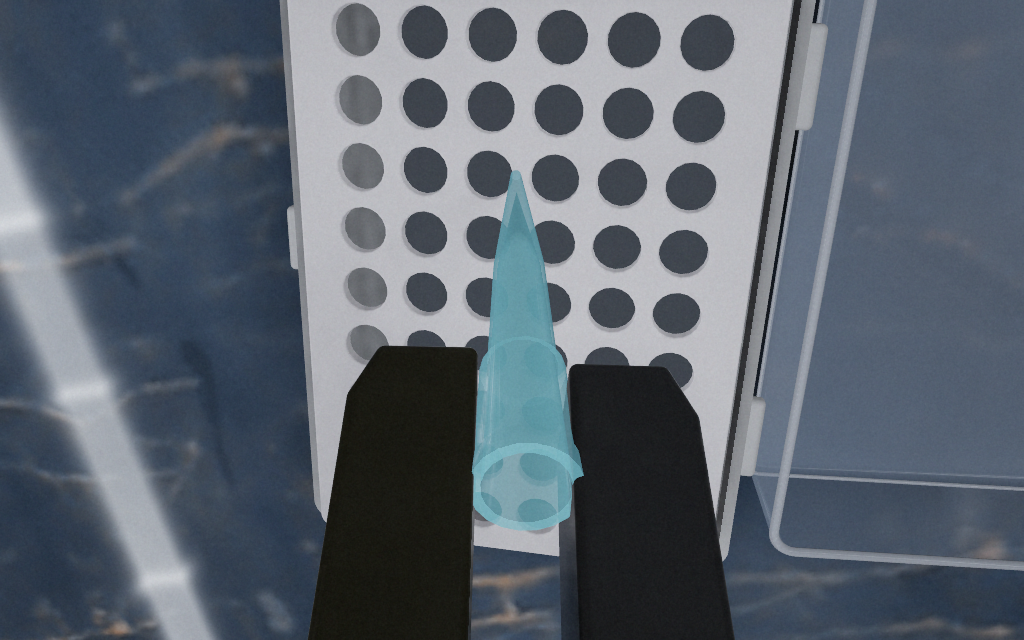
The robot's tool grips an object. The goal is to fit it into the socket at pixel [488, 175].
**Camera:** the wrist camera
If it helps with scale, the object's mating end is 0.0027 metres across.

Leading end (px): (515, 175)
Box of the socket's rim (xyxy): [464, 150, 512, 199]
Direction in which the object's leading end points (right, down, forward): [-0.01, -0.51, 0.86]
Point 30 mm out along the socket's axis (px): (442, 219)
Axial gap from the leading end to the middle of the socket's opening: 2.8 mm
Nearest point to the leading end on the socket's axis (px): (484, 178)
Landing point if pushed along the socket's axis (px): (518, 171)
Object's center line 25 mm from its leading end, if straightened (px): (484, 211)
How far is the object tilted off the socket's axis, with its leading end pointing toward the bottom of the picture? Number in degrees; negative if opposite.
-10
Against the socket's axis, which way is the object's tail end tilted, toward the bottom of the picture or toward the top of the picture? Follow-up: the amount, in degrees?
Down, 10°
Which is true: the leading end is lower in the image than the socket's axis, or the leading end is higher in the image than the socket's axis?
Higher
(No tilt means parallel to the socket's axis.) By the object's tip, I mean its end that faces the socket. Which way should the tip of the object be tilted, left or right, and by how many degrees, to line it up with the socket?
Right, 10 degrees
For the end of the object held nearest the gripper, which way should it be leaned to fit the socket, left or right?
left
